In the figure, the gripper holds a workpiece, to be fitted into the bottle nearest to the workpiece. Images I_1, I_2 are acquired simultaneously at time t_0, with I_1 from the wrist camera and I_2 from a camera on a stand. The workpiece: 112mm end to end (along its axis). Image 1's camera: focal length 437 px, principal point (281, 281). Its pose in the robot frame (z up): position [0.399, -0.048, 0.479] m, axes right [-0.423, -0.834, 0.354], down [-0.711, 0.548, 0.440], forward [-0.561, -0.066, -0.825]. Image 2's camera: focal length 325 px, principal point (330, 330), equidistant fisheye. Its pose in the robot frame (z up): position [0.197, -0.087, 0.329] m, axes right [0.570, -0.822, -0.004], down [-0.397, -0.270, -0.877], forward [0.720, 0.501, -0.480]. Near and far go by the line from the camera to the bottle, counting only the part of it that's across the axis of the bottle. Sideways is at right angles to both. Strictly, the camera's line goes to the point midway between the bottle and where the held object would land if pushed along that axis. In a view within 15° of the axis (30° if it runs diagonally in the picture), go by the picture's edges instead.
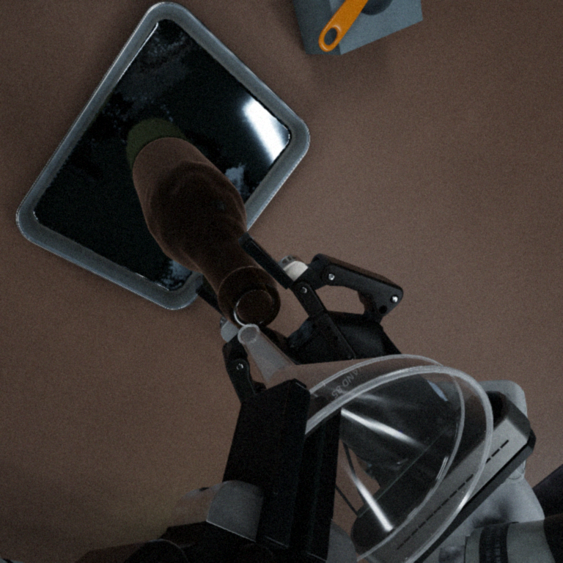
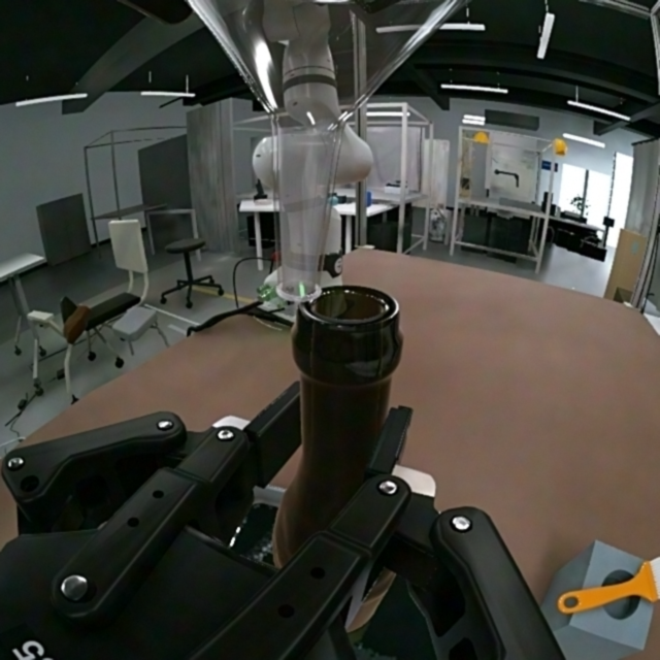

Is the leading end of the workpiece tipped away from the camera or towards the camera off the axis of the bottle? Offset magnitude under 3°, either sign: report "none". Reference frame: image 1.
none
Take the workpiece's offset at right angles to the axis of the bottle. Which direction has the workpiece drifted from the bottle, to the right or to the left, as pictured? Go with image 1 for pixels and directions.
It has drifted to the left.
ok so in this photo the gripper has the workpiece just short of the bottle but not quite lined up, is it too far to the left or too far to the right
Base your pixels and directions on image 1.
too far to the left
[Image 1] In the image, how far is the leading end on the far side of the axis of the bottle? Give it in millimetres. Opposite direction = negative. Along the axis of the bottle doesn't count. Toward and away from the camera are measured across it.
9.2
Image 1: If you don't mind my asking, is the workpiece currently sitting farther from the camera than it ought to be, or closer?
farther
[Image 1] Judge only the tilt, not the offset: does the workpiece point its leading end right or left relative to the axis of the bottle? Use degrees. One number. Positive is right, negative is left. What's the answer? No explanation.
-5
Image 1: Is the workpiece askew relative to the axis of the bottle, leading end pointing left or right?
Left
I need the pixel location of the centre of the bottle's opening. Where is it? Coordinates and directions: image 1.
(255, 307)
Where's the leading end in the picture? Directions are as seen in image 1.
(248, 333)
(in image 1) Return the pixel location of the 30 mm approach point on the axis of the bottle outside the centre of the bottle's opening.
(275, 339)
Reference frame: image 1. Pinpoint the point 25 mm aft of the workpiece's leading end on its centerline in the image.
(267, 358)
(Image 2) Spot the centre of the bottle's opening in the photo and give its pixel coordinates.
(348, 303)
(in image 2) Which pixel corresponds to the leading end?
(298, 292)
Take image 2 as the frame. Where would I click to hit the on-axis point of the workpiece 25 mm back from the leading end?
(302, 201)
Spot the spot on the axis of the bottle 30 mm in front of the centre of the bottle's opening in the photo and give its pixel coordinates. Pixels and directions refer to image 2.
(350, 193)
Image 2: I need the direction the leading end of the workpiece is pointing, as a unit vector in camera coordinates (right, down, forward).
[-0.08, 0.85, 0.52]
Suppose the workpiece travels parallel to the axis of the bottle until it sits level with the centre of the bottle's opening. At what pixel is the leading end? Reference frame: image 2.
(299, 304)
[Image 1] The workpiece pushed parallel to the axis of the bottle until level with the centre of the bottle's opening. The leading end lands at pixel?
(246, 329)
